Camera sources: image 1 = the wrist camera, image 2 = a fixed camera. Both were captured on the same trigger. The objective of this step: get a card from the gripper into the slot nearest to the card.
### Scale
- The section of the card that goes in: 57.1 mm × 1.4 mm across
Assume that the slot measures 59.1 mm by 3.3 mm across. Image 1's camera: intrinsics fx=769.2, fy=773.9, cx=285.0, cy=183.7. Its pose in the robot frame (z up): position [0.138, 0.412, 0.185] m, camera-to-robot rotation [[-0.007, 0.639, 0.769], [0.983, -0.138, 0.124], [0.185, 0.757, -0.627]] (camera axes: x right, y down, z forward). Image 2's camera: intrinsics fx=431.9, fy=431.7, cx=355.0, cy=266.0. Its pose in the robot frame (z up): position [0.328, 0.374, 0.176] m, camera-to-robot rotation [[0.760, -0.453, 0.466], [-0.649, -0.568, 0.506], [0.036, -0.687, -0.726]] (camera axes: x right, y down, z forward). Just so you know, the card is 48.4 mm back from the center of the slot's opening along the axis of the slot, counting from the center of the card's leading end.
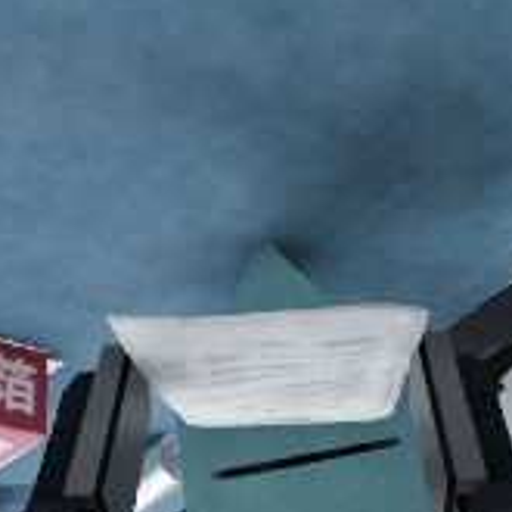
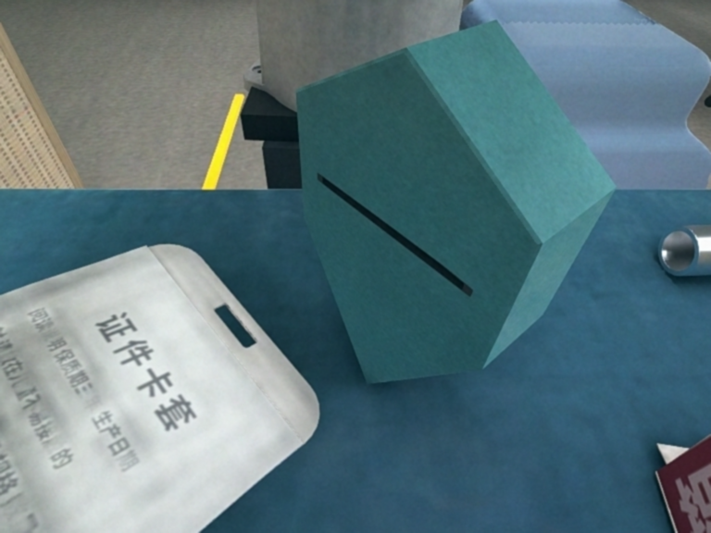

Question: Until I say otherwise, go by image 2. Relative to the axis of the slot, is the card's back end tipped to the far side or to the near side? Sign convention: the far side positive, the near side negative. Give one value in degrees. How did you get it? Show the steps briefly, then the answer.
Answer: If it were straight, the card would be seen about 77° from end-on
It's seen about 65° from end-on
Its back end leans 77 - 65 = 12° to the near side, so its leading end points to the far side
Final answer: -12
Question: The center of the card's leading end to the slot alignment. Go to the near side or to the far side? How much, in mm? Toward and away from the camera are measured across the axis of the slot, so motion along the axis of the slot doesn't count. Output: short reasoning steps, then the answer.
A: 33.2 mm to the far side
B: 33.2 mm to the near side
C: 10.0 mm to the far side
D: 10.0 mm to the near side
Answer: Image 2: leading end at [251, 316], slot at [384, 226]
Image 1: leading end at [289, 422], slot at [307, 459]
Let g be the gap along the axis, d the offset away from image 2's camera, and s the offset downward in image 2
s ≈ 3.0 mm
In image 2 it looks 34.9 mm out along the axis: 0.83 g + 0.56 d - 0.01 s = 34.9
In image 1 it looks 9.3 mm out along the axis: 0.35 g + 0.88 d + 0.33 s = 9.3
Solving: g = 48.8 mm, d = -10.0 mm
Final answer: C
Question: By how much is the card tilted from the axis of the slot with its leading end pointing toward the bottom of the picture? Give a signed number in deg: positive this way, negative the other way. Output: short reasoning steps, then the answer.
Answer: Leading end at [251, 316]
30 mm back along its center line: [108, 391]
If it were straight, that would be at [111, 397]
The difference has a component of 7.6 px toward the top of the picture
At about 5.54 px/mm, that's 7.6 / 5.54 = 1.4 mm
Its back end leans asin(1.4 / 30) = 3° that way, so its leading end points toward the bottom of the picture
Final answer: 3
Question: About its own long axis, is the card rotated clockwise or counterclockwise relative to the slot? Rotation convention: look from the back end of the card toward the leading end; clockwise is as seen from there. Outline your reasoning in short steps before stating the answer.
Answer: Across its leading end, its midline runs from [191, 247] to [322, 398]
Matched to the slot, that would run from [192, 259] to [325, 388]
So it's rolled about 9° clockwise
Final answer: clockwise
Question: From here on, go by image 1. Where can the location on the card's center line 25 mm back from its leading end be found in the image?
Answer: [284, 403]
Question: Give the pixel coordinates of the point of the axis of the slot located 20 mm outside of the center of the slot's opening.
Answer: [309, 436]
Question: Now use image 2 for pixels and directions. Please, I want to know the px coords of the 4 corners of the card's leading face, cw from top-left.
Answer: [191, 246], [322, 397], [321, 399], [191, 248]
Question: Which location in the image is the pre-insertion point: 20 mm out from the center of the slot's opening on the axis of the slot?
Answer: [330, 256]
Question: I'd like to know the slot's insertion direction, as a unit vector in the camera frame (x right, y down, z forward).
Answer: [0.76, -0.45, 0.47]
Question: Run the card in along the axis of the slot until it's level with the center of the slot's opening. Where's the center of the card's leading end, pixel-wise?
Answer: [407, 225]
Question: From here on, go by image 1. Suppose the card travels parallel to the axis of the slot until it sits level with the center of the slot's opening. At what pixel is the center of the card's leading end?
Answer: [287, 480]
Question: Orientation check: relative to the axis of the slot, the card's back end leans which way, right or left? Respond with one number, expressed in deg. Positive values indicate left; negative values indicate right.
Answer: 2
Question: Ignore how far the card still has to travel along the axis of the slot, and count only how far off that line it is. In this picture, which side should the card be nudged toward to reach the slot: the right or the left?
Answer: It should be nudged toward the right.
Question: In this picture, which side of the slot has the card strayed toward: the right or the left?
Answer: It has strayed toward the left.
